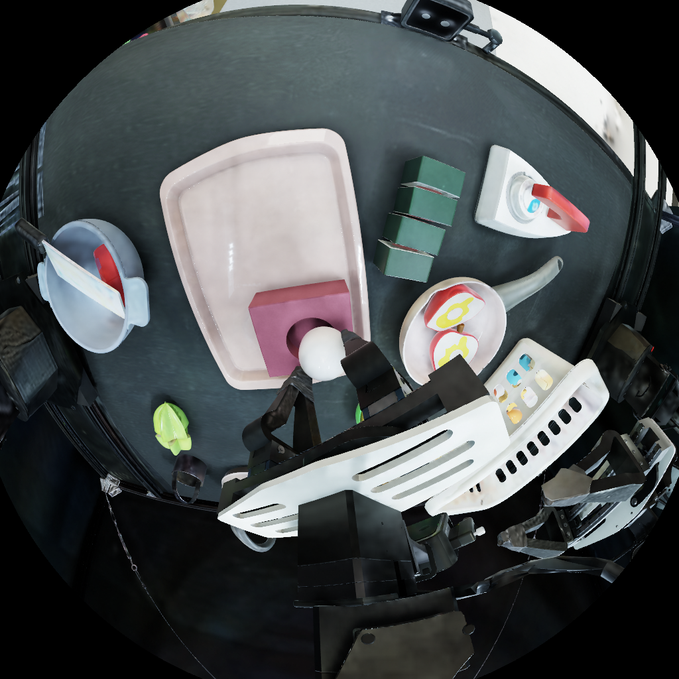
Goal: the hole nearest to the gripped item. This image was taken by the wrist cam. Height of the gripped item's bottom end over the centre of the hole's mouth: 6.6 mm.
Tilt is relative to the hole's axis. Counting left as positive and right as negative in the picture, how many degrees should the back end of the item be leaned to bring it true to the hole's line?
-7°
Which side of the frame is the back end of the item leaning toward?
Left
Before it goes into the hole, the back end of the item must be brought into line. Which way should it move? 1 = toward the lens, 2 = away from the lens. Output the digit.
2
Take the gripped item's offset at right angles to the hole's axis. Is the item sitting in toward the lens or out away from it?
out
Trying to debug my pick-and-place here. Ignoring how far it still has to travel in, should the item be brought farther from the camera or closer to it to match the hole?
Closer
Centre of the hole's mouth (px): (312, 341)
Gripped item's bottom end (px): (325, 349)
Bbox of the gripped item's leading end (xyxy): [300, 326, 349, 370]
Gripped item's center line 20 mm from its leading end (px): (323, 361)
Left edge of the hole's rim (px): (286, 342)
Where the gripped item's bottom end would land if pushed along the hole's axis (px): (324, 344)
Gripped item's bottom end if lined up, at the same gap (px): (312, 345)
